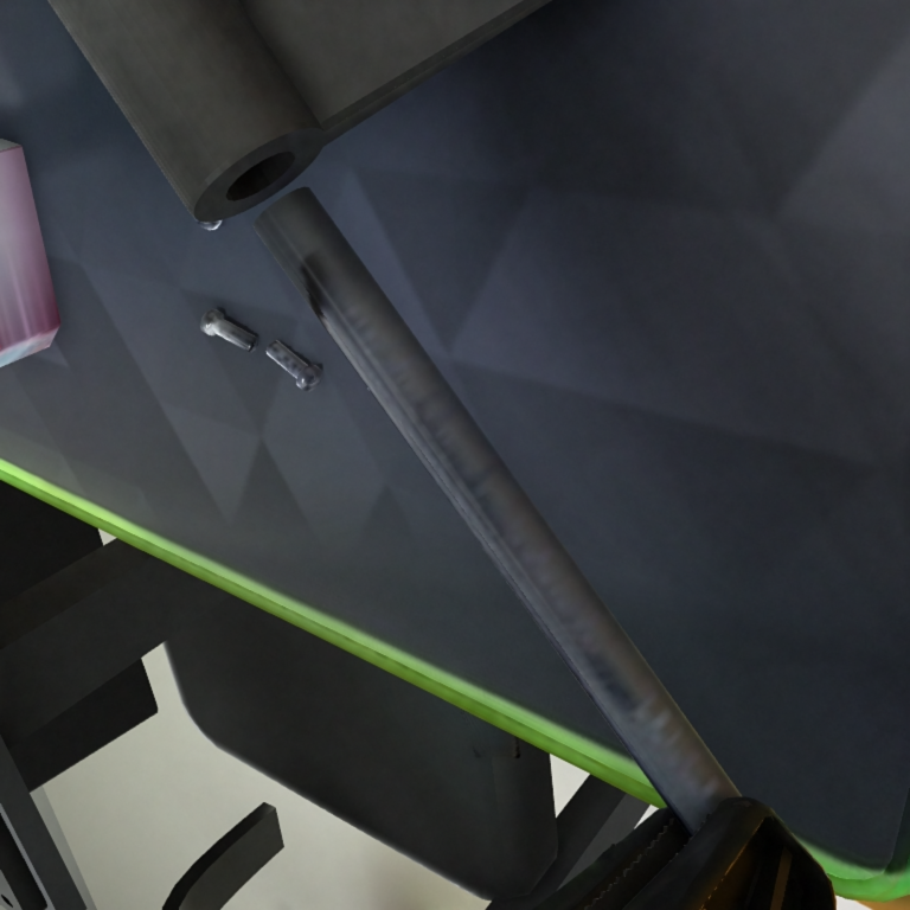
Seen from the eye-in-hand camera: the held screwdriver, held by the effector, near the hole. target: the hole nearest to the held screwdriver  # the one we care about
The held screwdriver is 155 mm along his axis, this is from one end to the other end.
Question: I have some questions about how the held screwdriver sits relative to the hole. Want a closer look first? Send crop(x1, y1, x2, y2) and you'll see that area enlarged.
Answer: crop(120, 80, 420, 380)
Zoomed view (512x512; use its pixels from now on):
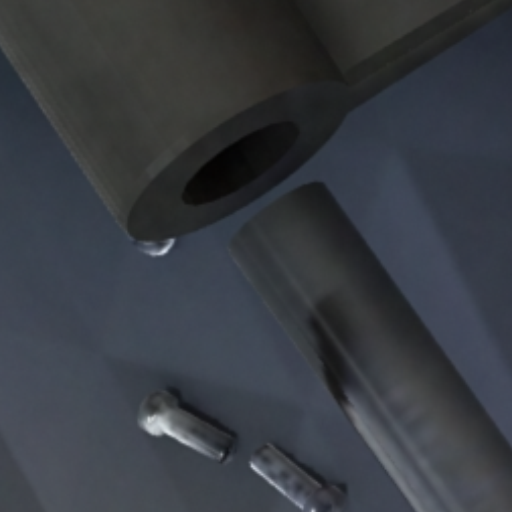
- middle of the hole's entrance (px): (241, 164)
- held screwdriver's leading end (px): (276, 217)
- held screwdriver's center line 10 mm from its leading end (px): (373, 353)
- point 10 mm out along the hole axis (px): (338, 309)
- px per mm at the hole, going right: 17.3
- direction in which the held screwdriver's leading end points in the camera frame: [-0.58, -0.81, -0.05]
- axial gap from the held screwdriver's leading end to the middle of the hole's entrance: 2.4 mm
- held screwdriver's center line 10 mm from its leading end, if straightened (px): (368, 356)
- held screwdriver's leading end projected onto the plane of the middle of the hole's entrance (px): (254, 184)
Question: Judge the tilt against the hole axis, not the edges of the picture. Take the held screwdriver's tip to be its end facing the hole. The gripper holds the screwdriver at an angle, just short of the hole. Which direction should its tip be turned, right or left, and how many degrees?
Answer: Right, 2 degrees
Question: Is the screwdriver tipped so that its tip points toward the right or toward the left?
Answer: Its tip points toward the left.
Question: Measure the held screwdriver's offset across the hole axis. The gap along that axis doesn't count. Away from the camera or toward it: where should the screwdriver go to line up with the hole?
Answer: Toward it
